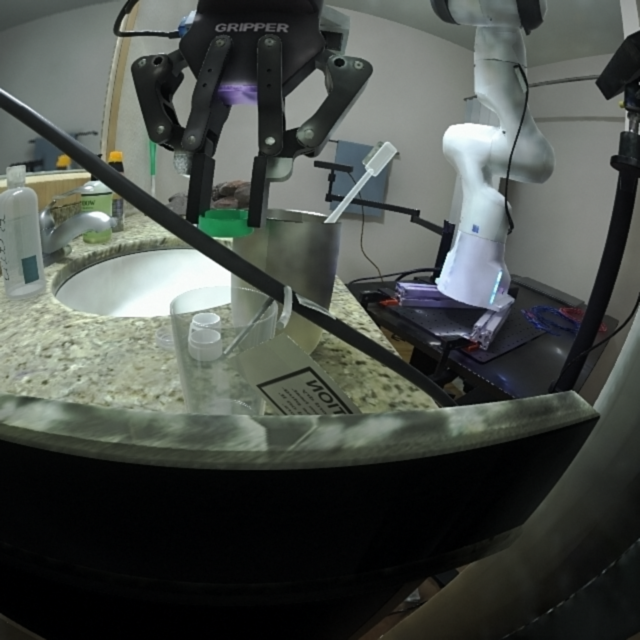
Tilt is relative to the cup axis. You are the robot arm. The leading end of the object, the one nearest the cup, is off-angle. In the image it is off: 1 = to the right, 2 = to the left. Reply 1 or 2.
1

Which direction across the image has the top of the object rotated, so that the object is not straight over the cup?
Left

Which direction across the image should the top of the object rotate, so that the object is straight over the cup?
Right

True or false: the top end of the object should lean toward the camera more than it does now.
False

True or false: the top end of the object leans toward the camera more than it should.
True

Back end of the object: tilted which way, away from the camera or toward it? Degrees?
Toward the camera, 5°

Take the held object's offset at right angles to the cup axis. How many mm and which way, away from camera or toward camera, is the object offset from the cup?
31.0 mm away from the camera.

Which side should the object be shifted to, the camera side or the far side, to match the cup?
The camera side, 31.0 mm.

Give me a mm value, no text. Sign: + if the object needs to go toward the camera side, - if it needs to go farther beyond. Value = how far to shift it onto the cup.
31.0
